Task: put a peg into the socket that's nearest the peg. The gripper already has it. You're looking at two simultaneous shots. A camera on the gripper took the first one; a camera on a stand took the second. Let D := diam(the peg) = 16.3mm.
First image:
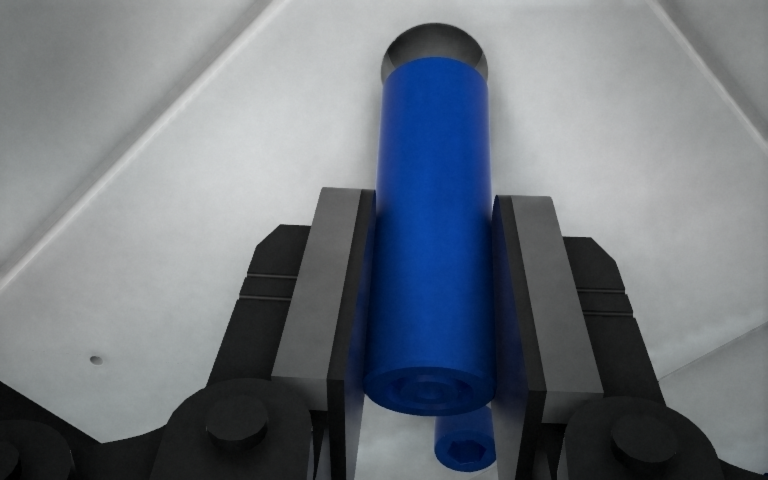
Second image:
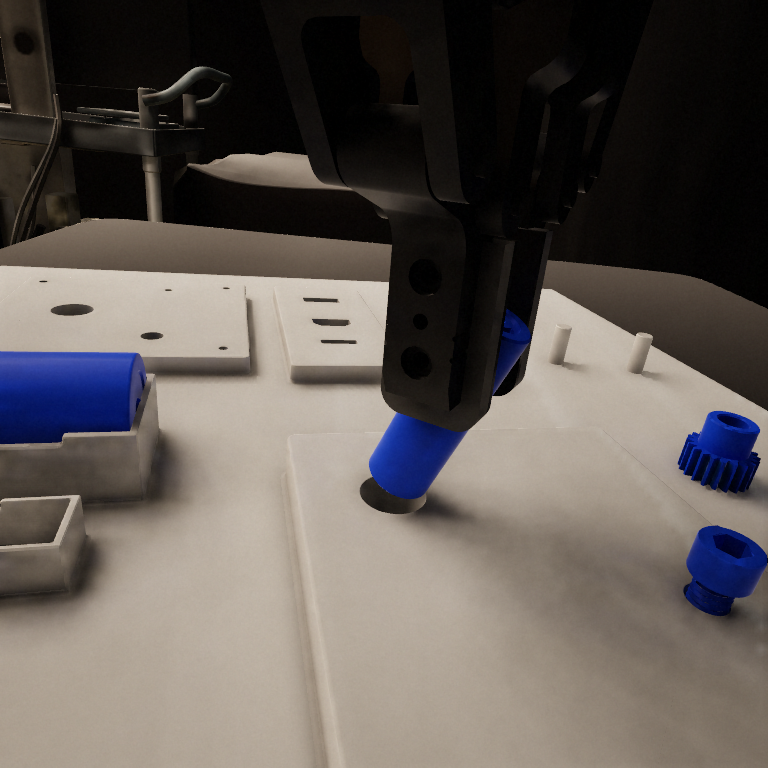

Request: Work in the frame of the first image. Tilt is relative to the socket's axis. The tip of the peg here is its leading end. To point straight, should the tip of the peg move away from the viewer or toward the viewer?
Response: away

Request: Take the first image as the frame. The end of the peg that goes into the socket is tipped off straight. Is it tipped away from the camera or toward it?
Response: toward

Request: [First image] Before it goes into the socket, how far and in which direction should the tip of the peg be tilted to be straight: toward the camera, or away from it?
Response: 21° away from the camera
